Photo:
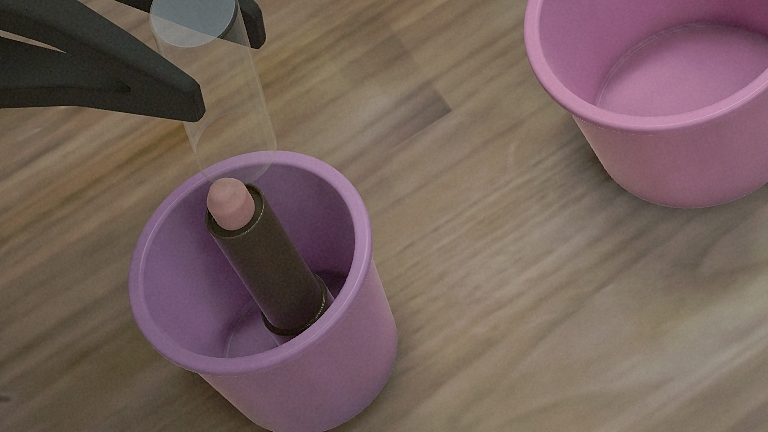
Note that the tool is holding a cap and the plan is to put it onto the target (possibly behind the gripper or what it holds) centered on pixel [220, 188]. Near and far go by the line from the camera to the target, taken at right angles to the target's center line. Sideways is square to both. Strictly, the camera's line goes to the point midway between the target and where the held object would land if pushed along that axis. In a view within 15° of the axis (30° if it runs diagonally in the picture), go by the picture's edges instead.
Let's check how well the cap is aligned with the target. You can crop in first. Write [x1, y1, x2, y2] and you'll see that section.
[160, 50, 370, 260]
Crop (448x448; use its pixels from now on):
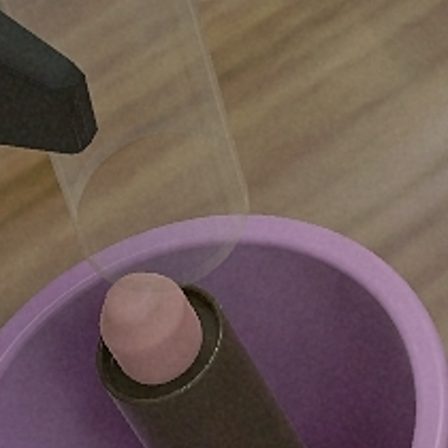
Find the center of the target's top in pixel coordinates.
(129, 294)
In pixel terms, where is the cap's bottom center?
(162, 211)
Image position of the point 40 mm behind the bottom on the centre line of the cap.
(100, 21)
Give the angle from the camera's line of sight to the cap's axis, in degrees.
30°
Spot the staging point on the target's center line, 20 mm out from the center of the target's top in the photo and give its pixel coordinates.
(63, 195)
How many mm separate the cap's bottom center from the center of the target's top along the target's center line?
7 mm
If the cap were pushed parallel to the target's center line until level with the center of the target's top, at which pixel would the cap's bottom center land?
(182, 243)
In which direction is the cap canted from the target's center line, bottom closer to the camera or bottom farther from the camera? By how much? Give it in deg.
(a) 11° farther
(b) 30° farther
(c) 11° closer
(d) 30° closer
a
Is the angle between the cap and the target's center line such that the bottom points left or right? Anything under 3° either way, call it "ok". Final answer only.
Left
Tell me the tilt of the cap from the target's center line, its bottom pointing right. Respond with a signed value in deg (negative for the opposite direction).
-7
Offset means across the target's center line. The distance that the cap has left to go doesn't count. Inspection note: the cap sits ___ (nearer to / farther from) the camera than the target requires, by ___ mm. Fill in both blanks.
Farther from, 2 mm
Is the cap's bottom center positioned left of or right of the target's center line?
Right
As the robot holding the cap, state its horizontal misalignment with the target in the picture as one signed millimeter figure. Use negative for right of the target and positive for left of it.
-8 mm
